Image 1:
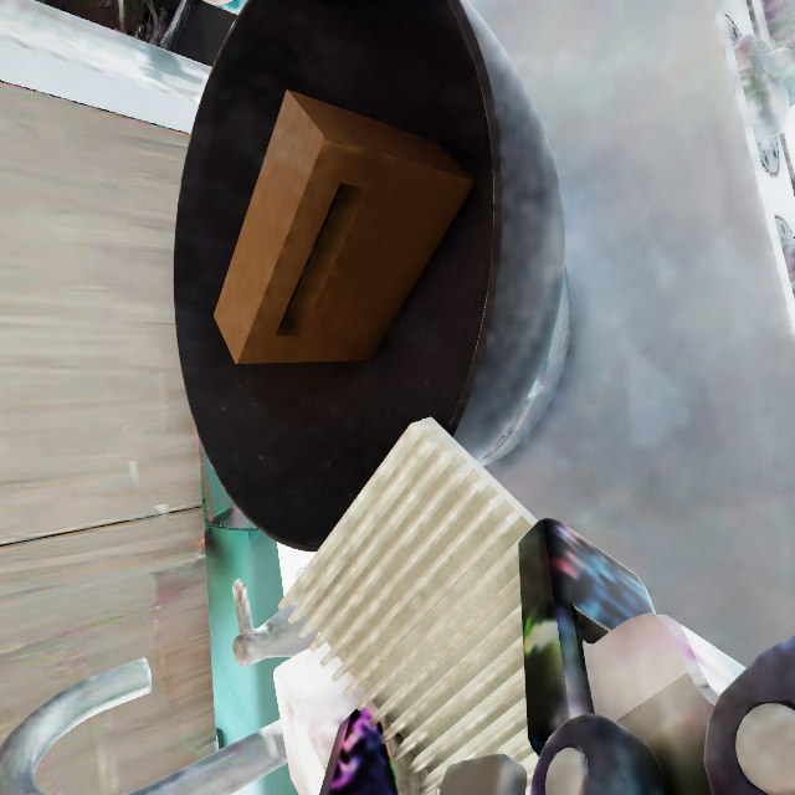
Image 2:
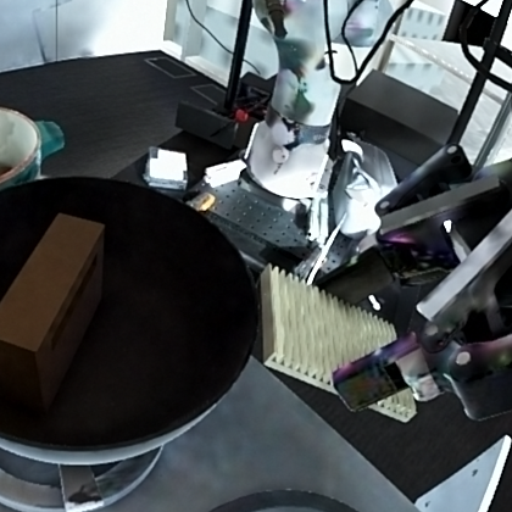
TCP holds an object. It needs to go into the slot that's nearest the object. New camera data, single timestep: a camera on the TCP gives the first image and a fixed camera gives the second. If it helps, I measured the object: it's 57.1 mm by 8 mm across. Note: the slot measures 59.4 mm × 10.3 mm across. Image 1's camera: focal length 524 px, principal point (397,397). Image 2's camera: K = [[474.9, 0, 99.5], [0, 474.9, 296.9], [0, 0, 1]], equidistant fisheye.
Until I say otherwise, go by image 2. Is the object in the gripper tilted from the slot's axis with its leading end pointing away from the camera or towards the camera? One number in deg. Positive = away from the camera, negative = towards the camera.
-13
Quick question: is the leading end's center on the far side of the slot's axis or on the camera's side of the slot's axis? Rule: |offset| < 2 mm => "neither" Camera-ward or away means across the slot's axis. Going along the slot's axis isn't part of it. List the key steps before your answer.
Image 2: leading end at (267,308), slot at (75,299)
Image 1: leading end at (347,519), slot at (317,268)
Let g be the gap along the axis, d the offset away from image 2's camera, and s the offset downward in image 2
s ≈ -20.4 mm
In image 2 it looks 76.9 mm out along the axis: 0.97 g + 0.25 d + 0.01 s = 76.9
In image 1 it looks -22.9 mm across the axis (right is positive): 0.99 d - 0.14 s = -22.9
Solving: g = 86.2 mm, d = -26.0 mm
So: Camera's side
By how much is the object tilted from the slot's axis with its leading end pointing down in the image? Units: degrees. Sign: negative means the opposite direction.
-6
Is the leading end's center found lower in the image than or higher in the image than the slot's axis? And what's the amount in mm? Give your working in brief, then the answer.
Leading end at (267,308), slot at (75,299)
Gap along the axis ≈ 86.2 mm
Pushed straight in, it lands at (74,253)
Its miss has a component of 43.9 px up in the image
Scale that way ≈ 2.16 px/mm
Offset = 43.9 / 2.16 = 20.3 mm
So: 20.3 mm higher
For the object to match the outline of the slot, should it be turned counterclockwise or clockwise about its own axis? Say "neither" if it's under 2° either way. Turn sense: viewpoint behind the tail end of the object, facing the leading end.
Counterclockwise
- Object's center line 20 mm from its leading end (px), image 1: (412,594)
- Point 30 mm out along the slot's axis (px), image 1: (358,332)
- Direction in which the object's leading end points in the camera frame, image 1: [-0.67, -0.66, 0.34]
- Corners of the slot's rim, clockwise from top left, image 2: (97,252), (96,266), (52,352), (51,339)
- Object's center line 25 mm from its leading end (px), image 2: (315,330)
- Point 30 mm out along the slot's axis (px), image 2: (134,317)
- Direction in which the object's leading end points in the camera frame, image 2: [-0.92, -0.38, -0.03]
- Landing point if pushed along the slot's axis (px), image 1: (217,261)
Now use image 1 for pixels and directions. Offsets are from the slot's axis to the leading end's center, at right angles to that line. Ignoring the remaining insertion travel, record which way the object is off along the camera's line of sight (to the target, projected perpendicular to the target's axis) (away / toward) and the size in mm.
Toward, 21.3 mm
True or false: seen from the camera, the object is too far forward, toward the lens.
True
